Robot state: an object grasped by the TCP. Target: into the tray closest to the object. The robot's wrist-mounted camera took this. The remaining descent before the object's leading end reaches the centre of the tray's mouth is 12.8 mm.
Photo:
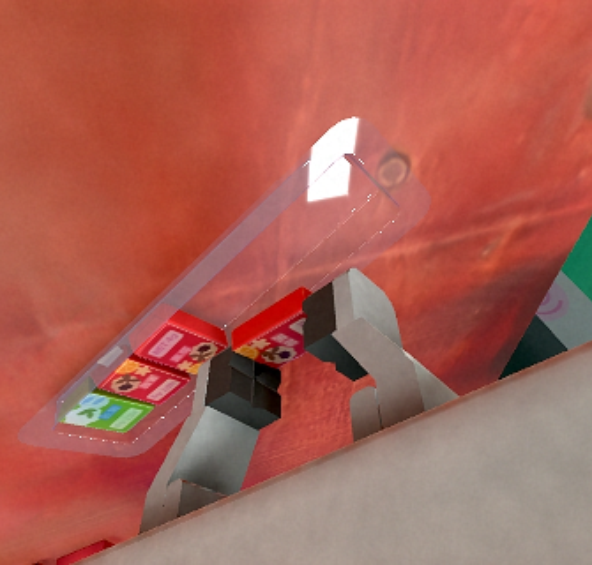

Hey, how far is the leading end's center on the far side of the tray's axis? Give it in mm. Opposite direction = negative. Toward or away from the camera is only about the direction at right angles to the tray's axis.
-8.8
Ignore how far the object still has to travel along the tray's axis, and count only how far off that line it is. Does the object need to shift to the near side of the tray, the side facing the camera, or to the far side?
far
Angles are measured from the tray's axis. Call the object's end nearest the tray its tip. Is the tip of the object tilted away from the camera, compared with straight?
No
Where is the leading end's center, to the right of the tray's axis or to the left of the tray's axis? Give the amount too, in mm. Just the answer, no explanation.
18.4 mm right
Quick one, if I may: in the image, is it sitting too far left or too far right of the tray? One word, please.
right
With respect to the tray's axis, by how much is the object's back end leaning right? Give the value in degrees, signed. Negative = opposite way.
-12
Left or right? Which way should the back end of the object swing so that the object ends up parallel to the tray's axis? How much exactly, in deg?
12 degrees right
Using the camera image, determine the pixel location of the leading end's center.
(285, 319)
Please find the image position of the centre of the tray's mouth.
(217, 326)
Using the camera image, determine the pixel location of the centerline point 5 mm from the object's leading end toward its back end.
(288, 335)
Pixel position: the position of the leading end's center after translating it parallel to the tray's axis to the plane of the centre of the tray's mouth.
(271, 286)
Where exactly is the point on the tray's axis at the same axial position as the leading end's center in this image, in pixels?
(227, 361)
